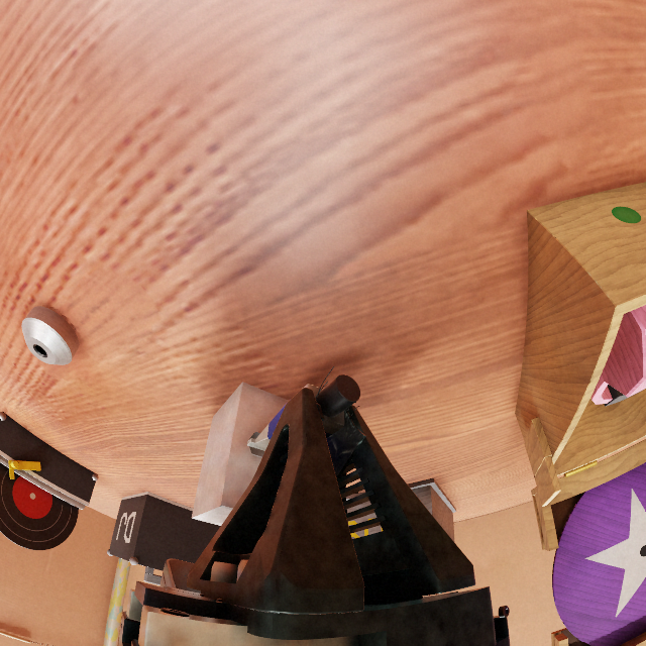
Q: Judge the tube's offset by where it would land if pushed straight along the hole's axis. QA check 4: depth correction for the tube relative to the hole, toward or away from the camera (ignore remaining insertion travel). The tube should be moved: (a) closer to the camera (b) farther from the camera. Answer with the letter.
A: b

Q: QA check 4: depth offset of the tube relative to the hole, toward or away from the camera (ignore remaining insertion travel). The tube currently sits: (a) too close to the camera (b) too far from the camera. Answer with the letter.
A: a

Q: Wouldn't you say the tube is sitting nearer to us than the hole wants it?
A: Yes
